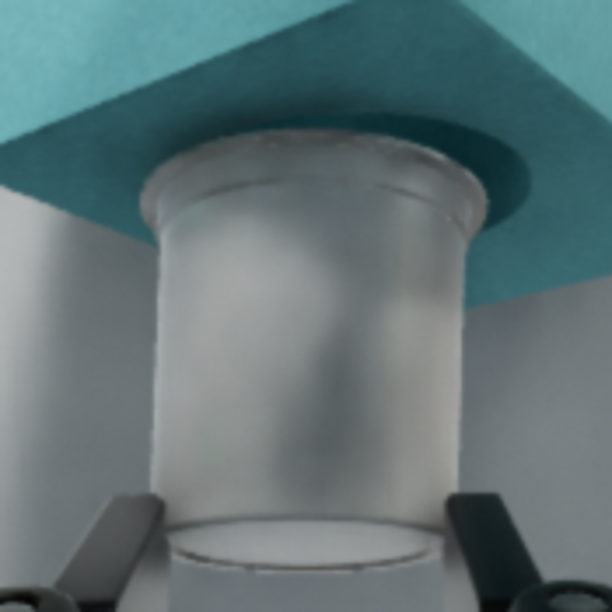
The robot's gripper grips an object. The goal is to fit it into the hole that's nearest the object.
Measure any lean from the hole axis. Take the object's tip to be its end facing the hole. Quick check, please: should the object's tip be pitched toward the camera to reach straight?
Yes
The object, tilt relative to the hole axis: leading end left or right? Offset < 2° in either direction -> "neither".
neither
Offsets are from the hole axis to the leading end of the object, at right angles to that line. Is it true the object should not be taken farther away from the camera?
No
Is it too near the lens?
Yes
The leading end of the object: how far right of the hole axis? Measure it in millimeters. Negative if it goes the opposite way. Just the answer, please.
-6
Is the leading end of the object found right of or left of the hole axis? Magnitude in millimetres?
Left, 6 mm
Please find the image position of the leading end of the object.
[314, 209]
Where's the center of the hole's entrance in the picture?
[354, 192]
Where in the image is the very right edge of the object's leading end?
[486, 210]
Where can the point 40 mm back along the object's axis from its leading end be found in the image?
[304, 512]
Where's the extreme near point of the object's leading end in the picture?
[312, 127]
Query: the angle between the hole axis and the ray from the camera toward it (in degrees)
67.3°
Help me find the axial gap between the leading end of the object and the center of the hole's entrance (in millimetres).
4 mm
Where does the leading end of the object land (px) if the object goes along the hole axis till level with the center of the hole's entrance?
[315, 182]
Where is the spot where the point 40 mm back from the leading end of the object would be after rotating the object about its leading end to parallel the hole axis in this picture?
[310, 514]
